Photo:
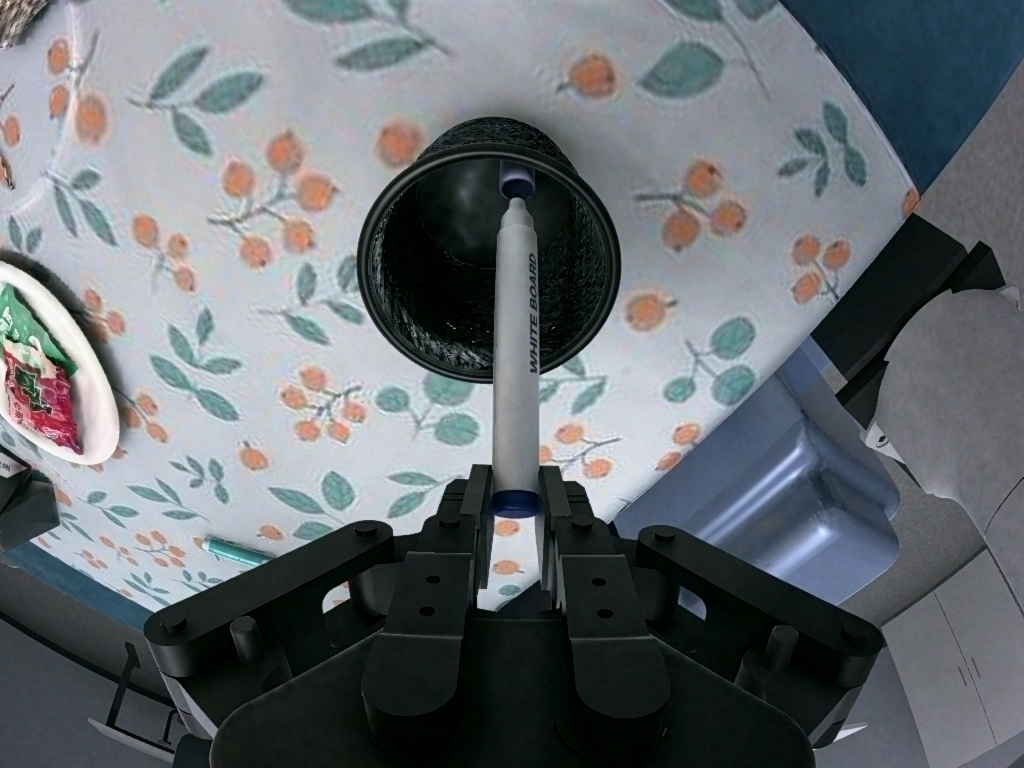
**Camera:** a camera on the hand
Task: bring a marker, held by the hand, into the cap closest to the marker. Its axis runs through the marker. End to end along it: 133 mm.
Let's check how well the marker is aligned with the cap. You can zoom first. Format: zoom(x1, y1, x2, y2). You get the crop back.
zoom(450, 120, 590, 260)
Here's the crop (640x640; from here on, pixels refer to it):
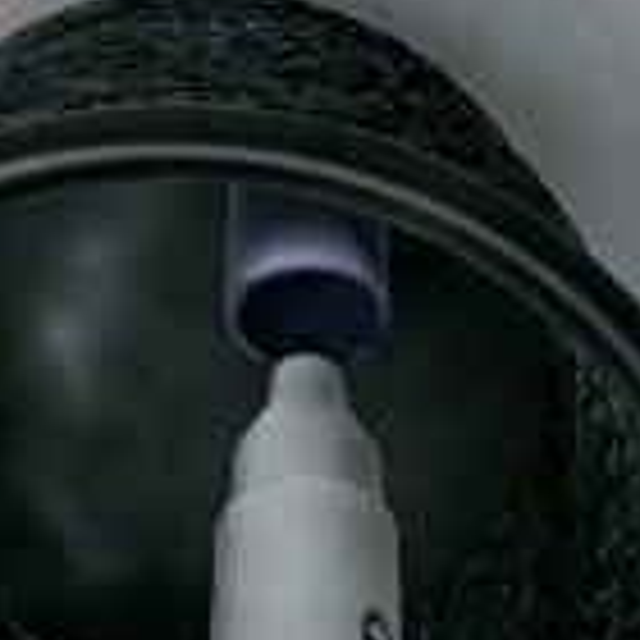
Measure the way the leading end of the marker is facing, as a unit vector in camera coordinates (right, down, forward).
[0.01, -0.89, 0.46]
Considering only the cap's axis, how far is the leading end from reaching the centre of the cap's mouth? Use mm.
9.1 mm
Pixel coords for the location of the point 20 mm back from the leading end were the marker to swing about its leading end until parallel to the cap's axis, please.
[309, 505]
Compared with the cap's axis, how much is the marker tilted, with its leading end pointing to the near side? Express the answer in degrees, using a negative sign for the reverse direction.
-7
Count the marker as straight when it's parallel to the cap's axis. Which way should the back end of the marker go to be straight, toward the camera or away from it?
Away from the camera, by 7°.
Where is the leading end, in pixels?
[307, 337]
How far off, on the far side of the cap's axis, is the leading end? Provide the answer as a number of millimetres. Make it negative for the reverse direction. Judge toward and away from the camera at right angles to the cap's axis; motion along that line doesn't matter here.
-7.3
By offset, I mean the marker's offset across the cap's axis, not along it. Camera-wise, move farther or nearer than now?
Farther
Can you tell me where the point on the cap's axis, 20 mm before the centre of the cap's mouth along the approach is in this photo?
[310, 476]
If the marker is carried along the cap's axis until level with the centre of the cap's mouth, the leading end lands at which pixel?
[306, 268]
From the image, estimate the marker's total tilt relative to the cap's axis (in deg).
7°
